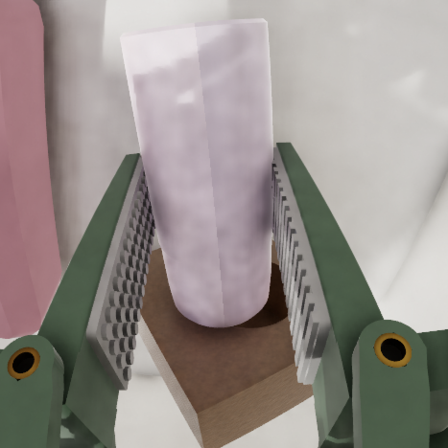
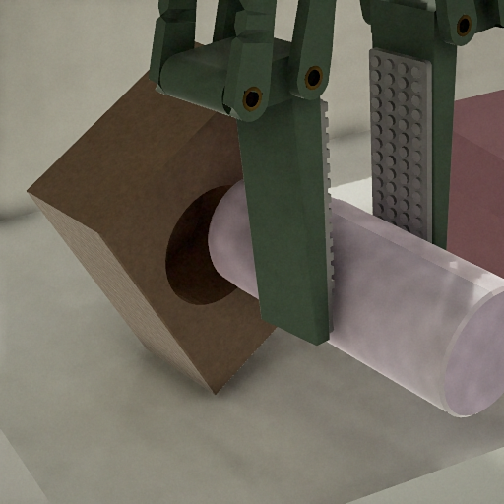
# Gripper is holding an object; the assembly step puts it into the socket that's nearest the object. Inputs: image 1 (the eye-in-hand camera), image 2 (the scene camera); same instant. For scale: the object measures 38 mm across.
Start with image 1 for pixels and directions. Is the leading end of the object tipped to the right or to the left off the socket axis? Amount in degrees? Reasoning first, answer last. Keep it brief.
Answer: Leading end at [221, 296]
50 mm back along its center line: [209, 175]
If it were straight, that would be at [212, 177]
The difference has a component of 3.1 px to the left
At about 3.33 px/mm, that's 3.1 / 3.33 = 0.9 mm
Its back end leans asin(0.9 / 50) = 1° that way, so its leading end points to the right
Final answer: 1° right
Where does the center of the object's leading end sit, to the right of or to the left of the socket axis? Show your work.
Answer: Leading end at [221, 296], socket at [250, 290]
Gap along the axis ≈ 1.7 mm
Pushed straight in, it lands at [221, 299]
Its miss has a component of 29.0 px to the left
Scale that way ≈ 2.57 px/mm
Offset = 29.0 / 2.57 = 11.3 mm
Final answer: Left
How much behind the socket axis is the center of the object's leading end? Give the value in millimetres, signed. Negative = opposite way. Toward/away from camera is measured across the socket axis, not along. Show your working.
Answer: Image 1: leading end at [221, 296], socket at [250, 290]
Image 2: leading end at [248, 223], socket at [216, 245]
Let g be the gap along the axis, d the offset away from image 1's camera, and s the offset to the right in image 1
s ≈ -11.3 mm
In image 1 it looks -2.5 mm out along the axis: 0.72 g + 0.69 d + 0.04 s = -2.5
In image 2 it looks -10.8 mm across the axis (down is positive): 0.78 d + 0.63 s = -10.8
Solving: g = 1.7 mm, d = -4.7 mm
Final answer: -4.7
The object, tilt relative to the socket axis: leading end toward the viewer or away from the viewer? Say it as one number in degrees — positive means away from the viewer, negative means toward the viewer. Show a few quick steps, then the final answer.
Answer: Leading end at [221, 296]
50 mm back along its center line: [209, 175]
If it were straight, that would be at [212, 177]
The difference has a component of 2.3 px away from the viewer
At about 1.45 px/mm, that's 2.3 / 1.45 = 1.6 mm
Its back end leans asin(1.6 / 50) = 2° that way, so its leading end points toward the viewer
Final answer: -2
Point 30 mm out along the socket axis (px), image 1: [250, 226]
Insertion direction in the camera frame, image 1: [0.10, 0.75, 0.66]
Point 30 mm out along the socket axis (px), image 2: [281, 281]
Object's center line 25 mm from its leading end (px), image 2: [304, 253]
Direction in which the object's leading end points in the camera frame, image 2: [-0.67, -0.37, 0.65]
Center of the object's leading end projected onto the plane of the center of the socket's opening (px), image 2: [244, 221]
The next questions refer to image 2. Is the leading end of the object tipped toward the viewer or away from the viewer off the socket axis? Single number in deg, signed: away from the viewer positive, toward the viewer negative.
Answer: -2
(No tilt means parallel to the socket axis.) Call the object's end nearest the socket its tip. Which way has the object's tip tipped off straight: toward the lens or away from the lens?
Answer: Toward the lens, by 2°.
